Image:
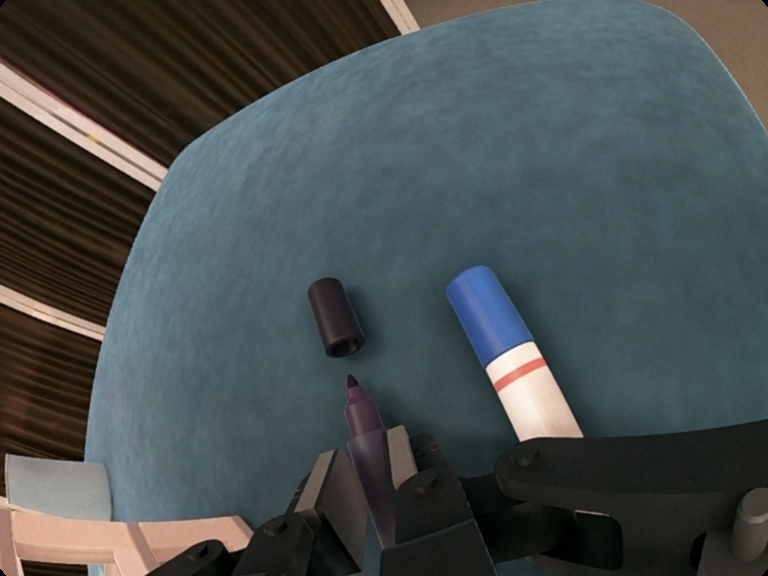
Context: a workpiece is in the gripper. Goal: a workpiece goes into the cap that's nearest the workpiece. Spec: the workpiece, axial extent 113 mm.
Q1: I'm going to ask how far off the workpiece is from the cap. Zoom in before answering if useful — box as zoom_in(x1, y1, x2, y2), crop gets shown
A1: zoom_in(260, 320, 410, 470)
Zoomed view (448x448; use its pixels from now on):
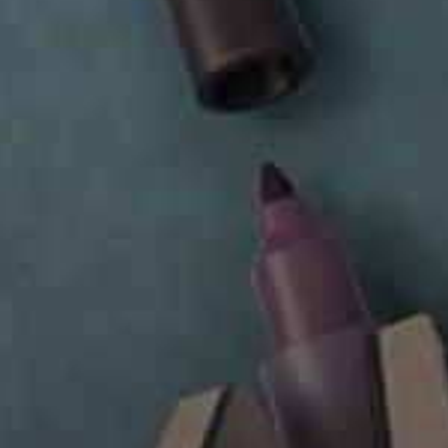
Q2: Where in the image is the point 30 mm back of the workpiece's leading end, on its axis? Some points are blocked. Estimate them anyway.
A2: (338, 383)
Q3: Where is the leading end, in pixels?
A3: (267, 164)
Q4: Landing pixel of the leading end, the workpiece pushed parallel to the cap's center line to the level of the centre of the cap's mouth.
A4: (235, 77)
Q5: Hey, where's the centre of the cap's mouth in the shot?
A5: (256, 81)
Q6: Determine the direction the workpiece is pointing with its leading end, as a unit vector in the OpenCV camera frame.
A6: [-0.32, -0.74, 0.59]
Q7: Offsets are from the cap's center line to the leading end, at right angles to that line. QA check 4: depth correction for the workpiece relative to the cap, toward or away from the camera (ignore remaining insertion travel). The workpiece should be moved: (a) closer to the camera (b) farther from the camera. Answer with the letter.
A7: b
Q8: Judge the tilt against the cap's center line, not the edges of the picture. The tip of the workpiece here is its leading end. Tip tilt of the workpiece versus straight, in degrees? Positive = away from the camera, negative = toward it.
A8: +2°
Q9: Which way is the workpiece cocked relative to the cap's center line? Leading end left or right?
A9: right
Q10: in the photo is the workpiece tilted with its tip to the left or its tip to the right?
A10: right
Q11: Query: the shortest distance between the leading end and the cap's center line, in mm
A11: 4.2 mm
